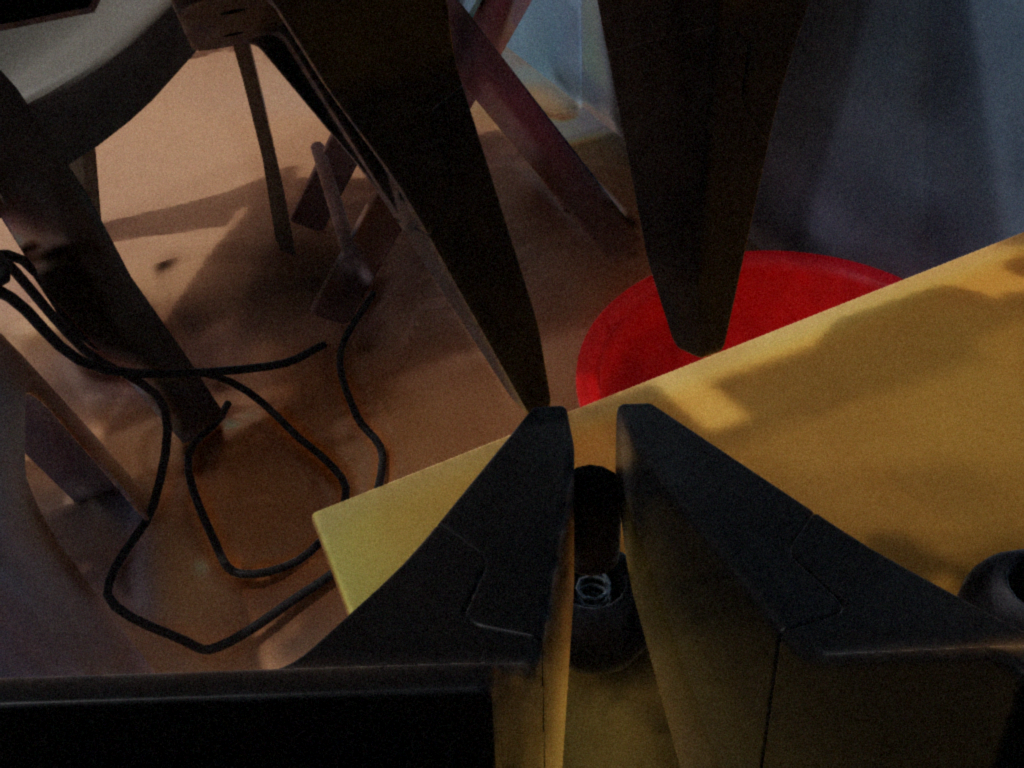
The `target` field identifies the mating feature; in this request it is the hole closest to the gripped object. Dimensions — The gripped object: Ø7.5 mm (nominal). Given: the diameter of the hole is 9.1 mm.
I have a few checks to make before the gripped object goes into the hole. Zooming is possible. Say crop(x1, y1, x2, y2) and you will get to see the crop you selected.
crop(510, 440, 700, 630)
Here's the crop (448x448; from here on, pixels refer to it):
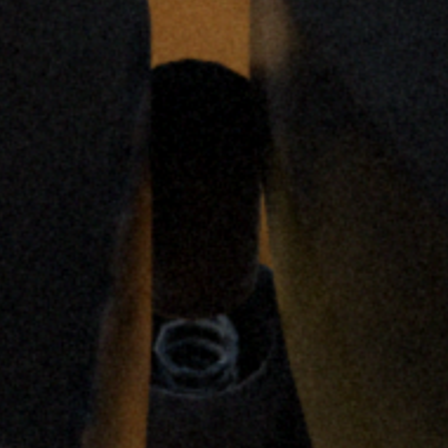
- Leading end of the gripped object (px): [189, 276]
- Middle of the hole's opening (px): [195, 325]
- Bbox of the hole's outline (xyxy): [117, 262, 273, 392]
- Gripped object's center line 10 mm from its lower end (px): [192, 137]
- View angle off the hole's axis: 36°
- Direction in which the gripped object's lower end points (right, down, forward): [0.03, 0.85, 0.52]
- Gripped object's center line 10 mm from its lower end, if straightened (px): [182, 161]
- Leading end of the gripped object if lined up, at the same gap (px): [192, 270]
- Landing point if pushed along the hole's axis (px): [192, 331]
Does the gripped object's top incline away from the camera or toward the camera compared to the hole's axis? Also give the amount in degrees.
Away, 10°
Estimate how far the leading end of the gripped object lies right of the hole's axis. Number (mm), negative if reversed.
0
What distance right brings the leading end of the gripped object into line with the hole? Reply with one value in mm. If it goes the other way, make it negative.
0
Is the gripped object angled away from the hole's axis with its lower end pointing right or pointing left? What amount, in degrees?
Left, 4°
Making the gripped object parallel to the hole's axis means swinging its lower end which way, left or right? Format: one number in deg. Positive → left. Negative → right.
-4
